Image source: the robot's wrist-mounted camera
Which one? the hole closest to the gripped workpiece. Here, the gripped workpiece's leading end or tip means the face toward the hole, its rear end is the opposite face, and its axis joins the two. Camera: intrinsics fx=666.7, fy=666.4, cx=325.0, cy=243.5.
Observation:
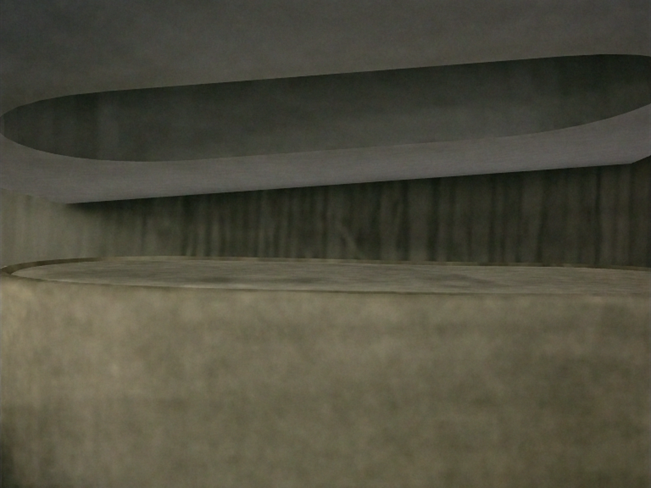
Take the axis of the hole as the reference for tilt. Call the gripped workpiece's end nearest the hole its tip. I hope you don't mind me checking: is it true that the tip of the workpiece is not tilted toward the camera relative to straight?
No
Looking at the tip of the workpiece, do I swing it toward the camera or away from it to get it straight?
Away
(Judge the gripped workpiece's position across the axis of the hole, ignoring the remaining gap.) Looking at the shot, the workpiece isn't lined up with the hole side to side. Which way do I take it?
Left
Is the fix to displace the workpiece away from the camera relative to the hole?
Yes
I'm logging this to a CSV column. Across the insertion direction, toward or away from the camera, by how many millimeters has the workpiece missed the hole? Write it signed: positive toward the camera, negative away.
7.4
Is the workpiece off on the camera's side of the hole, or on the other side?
the camera's side
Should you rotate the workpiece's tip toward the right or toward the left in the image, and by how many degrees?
Toward the left, 5°
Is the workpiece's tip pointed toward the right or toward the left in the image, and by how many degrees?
Toward the right, 5°
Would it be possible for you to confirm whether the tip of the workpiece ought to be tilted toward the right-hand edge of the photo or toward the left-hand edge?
It ought to be tilted toward the left-hand edge.
